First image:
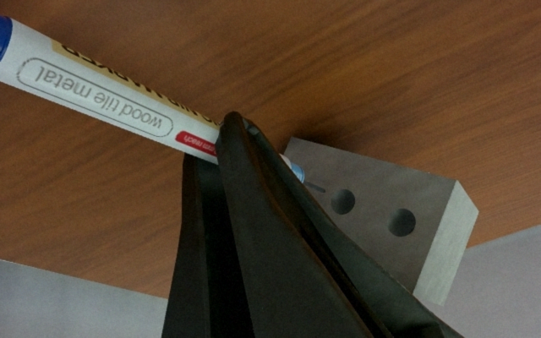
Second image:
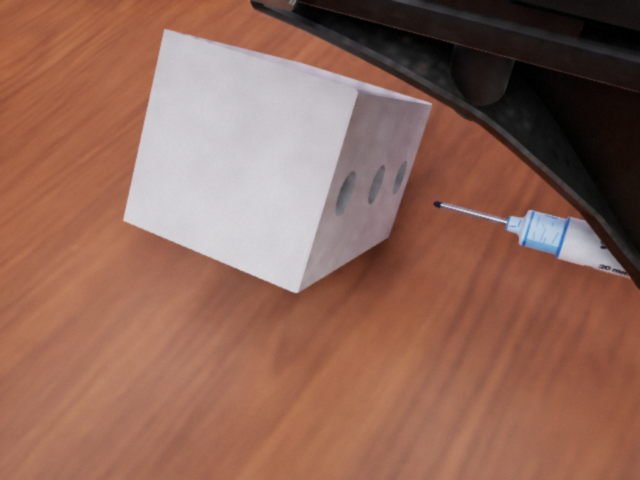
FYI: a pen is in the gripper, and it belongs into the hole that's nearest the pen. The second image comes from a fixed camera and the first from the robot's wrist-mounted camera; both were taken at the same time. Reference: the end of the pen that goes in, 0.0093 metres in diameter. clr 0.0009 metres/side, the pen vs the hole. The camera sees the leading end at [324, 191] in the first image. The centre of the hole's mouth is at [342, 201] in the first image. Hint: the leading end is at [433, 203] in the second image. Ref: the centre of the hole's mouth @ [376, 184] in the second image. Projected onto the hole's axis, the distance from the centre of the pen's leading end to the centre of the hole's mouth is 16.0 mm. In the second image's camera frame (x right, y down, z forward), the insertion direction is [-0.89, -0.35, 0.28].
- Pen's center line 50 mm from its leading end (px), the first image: [247, 157]
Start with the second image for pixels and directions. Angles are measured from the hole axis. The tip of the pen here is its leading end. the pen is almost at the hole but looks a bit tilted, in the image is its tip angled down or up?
its tip is angled down.
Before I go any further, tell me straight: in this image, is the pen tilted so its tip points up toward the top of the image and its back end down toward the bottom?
No
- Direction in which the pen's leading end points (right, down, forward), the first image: [0.57, 0.25, 0.78]
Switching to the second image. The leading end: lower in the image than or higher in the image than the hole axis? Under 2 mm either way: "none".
none
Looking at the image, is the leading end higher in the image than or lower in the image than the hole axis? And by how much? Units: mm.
0 mm
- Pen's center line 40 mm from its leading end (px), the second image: [592, 245]
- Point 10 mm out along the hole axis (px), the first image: [332, 195]
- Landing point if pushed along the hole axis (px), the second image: [377, 183]
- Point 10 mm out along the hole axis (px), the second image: [411, 197]
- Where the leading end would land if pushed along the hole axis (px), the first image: [341, 202]
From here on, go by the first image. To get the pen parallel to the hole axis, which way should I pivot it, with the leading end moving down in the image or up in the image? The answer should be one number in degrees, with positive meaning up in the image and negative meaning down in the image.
-4.3
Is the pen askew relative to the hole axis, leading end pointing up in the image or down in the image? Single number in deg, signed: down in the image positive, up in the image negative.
-4.3
